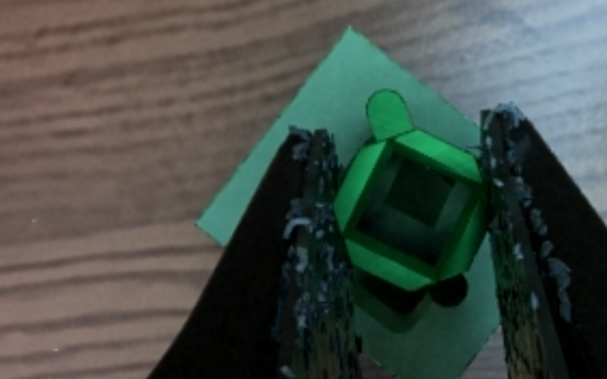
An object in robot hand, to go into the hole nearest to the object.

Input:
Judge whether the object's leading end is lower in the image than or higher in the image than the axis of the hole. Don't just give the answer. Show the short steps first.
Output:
Leading end at (420, 190), hole at (389, 234)
Gap along the axis ≈ 2.2 mm
Pushed straight in, it lands at (420, 189)
Its miss has a component of 44.5 px up in the image
Scale that way ≈ 5.26 px/mm
Offset = 44.5 / 5.26 = 8.5 mm
Final answer: higher

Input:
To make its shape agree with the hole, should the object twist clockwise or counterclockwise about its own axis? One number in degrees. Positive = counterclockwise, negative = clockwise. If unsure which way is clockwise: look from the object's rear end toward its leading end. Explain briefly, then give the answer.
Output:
Across its leading end, its midline runs from (358, 159) to (482, 220)
Matched to the hole, that would run from (365, 147) to (474, 232)
So it's rolled about 12° counterclockwise
Final answer: -12

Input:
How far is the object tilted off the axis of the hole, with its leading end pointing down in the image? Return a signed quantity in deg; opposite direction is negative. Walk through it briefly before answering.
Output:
Leading end at (420, 190)
30 mm back along its center line: (416, 201)
If it were straight, that would be at (418, 196)
The difference has a component of 4.9 px down in the image
At about 7.07 px/mm, that's 4.9 / 7.07 = 0.7 mm
Its rear end leans asin(0.7 / 30) = 1° that way, so its leading end points up in the image
Final answer: -1

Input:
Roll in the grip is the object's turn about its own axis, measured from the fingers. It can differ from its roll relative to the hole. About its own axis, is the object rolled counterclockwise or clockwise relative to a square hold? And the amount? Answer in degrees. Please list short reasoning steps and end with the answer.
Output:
Across its leading end, its midline runs from (358, 159) to (482, 220)
Square in the fingers, that would run from (351, 197) to (488, 182)
So it's rolled about 32° clockwise
Final answer: clockwise, 32°

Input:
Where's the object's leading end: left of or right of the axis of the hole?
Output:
right

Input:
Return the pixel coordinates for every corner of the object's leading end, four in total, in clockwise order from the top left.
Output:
(388, 97), (512, 158), (452, 281), (327, 222)

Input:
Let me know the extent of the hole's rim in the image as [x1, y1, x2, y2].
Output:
[281, 127, 495, 341]

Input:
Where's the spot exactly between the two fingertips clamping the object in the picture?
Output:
(409, 144)

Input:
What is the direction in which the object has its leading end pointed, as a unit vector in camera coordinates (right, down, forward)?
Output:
[-0.03, -0.01, 1.00]
